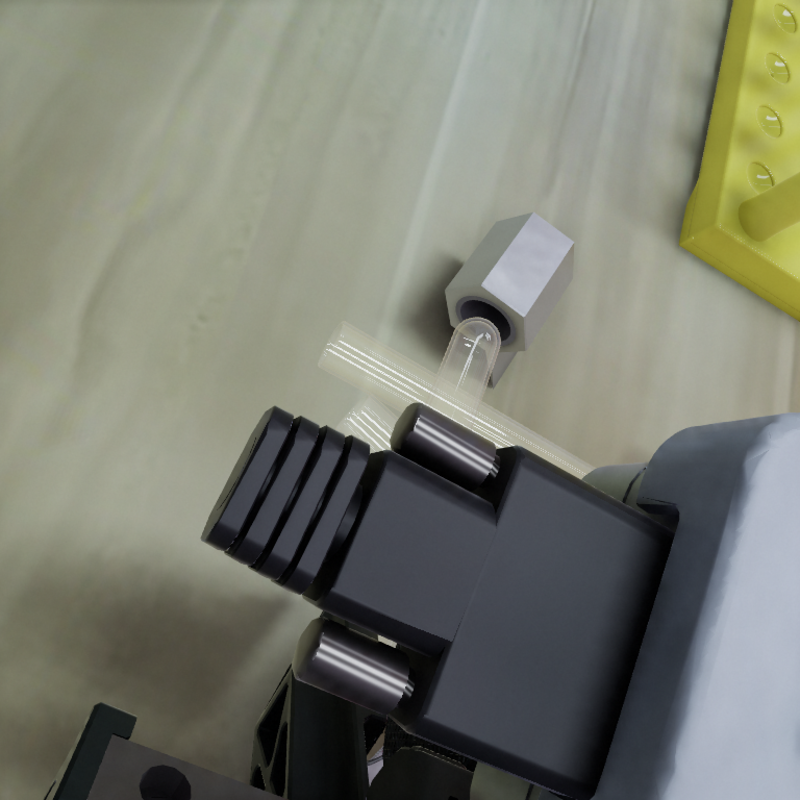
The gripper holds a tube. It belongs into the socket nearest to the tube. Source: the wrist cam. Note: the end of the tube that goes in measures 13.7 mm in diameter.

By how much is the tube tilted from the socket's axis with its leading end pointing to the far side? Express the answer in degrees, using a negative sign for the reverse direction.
-3
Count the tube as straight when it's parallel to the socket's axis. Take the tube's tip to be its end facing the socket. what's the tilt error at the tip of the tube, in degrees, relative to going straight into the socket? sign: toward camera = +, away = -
+3°
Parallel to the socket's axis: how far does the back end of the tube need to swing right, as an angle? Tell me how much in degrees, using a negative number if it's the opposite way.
-13
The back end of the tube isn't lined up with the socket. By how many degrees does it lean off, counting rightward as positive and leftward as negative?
+13°
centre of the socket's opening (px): (485, 321)
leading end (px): (483, 321)
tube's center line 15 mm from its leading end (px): (466, 366)
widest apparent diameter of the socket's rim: 56 px
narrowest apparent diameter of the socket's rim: 32 px
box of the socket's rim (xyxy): [460, 300, 510, 341]
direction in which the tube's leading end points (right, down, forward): [0.35, -0.86, 0.38]
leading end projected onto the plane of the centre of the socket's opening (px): (485, 319)
